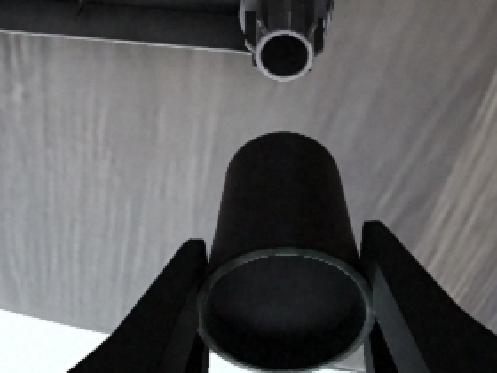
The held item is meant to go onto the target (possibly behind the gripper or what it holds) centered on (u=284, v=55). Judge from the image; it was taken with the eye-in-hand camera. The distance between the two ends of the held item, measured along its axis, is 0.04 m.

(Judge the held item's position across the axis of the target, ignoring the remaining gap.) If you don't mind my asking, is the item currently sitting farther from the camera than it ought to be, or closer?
farther

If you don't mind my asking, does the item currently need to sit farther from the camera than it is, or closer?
closer

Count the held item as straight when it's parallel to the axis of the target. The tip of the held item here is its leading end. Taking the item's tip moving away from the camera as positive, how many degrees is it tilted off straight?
6°

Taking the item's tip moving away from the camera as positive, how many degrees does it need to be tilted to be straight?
-6°

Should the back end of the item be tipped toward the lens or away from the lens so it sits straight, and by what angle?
Away from the lens, 6°
